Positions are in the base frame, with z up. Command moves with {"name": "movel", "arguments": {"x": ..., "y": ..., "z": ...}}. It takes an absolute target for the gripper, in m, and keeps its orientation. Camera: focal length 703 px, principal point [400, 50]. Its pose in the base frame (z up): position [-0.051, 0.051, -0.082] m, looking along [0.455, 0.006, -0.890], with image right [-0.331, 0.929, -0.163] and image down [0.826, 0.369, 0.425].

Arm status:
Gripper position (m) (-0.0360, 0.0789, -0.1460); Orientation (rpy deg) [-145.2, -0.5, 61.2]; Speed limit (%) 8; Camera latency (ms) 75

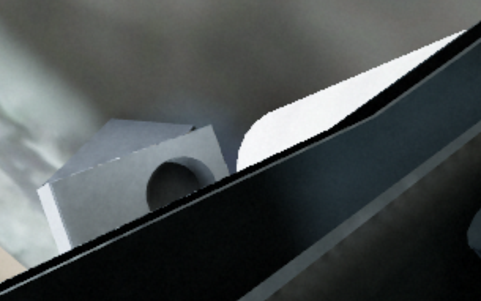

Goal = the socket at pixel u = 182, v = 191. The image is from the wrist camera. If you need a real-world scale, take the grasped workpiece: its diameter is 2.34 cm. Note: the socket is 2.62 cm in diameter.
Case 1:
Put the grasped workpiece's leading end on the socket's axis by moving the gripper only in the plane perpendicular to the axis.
{"name": "movel", "arguments": {"x": -0.0388, "y": 0.0912, "z": -0.1584}}
